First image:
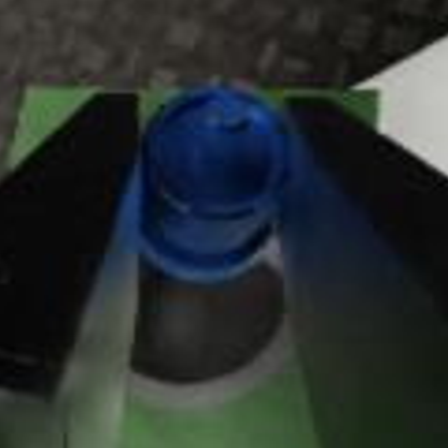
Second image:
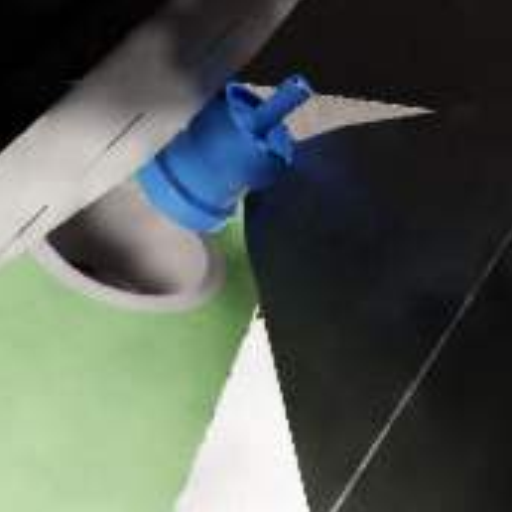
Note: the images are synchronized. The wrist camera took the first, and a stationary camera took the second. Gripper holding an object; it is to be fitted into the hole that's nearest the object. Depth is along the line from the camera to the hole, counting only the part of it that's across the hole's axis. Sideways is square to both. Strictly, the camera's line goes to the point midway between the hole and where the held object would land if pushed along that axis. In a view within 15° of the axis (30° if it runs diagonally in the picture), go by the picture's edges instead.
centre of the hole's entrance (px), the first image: (189, 289)
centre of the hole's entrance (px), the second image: (130, 236)
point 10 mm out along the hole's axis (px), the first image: (171, 252)
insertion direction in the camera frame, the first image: [0.19, 0.61, 0.77]

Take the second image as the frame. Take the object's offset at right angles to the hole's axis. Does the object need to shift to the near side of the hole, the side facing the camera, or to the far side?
near

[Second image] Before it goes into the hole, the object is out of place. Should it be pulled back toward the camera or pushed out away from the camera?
Pulled back
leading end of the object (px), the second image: (179, 190)
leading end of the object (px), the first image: (201, 215)
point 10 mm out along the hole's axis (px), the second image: (169, 173)
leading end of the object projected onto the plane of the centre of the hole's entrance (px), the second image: (159, 222)
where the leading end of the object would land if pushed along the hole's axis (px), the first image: (210, 237)
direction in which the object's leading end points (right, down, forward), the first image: [-0.07, 0.59, 0.81]

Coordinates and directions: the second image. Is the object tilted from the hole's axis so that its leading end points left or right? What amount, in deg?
15° left

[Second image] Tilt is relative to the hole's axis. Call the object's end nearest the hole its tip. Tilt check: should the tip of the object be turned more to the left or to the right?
right
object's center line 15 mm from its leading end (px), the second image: (262, 120)

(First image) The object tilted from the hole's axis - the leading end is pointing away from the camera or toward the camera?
away

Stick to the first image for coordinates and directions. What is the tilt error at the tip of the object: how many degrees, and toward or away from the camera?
8° away from the camera
